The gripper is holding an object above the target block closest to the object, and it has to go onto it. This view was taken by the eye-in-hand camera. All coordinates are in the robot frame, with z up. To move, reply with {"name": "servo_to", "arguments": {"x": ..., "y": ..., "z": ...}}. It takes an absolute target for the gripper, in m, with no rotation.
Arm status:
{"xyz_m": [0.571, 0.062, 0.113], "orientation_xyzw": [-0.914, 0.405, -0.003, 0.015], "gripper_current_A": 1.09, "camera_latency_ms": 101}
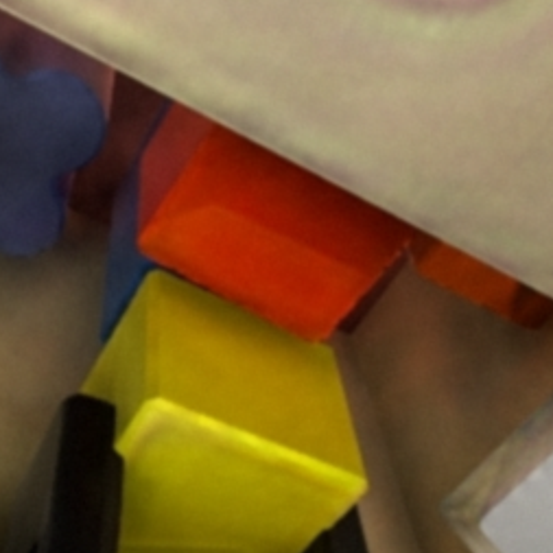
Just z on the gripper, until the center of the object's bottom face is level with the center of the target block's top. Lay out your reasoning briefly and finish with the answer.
Now at [0.571, 0.062, 0.113]
Move by [0.000, 0.000, -0.021]
x: 0.571 + 0.000 = 0.571
y: 0.062 + 0.000 = 0.062
z: 0.113 - 0.021 = 0.092
Answer: {"name": "servo_to", "arguments": {"x": 0.571, "y": 0.062, "z": 0.092}}
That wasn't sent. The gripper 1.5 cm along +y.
{"name": "servo_to", "arguments": {"x": 0.571, "y": 0.077, "z": 0.113}}
